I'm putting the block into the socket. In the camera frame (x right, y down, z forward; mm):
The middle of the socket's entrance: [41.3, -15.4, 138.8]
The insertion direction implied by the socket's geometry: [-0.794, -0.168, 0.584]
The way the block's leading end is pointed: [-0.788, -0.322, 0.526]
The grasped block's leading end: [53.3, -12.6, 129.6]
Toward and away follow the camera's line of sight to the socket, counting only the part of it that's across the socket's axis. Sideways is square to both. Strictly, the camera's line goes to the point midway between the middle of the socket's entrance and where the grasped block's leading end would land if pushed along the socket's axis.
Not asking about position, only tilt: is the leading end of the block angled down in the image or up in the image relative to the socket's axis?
Up
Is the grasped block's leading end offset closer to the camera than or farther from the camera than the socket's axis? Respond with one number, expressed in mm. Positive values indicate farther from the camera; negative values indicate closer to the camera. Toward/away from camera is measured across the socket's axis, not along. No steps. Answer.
0
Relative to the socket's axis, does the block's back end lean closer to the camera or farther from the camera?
Farther
